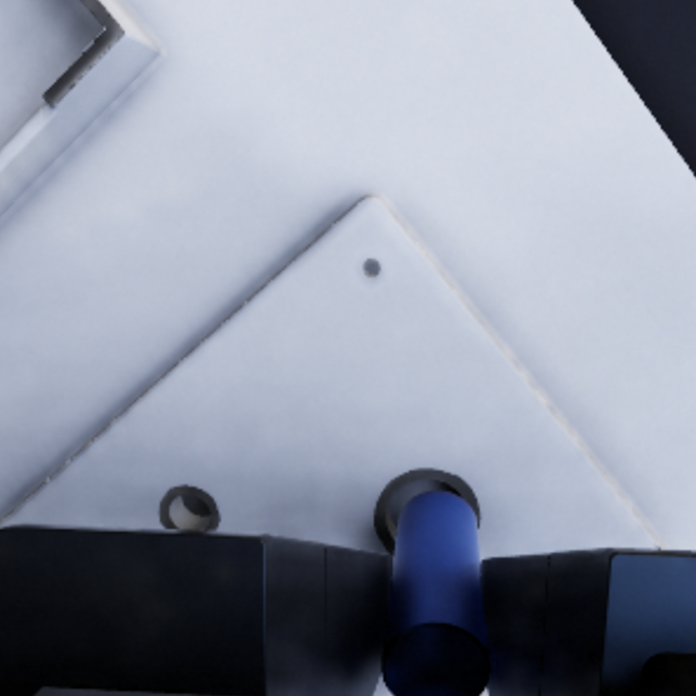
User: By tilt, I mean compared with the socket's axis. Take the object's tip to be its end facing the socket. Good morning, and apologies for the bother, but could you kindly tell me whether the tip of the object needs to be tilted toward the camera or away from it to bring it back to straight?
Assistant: Away
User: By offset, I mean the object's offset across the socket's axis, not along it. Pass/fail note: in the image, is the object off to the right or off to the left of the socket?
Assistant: Off to the right
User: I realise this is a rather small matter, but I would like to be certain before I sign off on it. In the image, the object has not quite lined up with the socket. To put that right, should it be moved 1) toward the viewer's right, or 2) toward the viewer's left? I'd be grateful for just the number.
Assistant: 2
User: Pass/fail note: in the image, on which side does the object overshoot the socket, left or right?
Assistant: Right
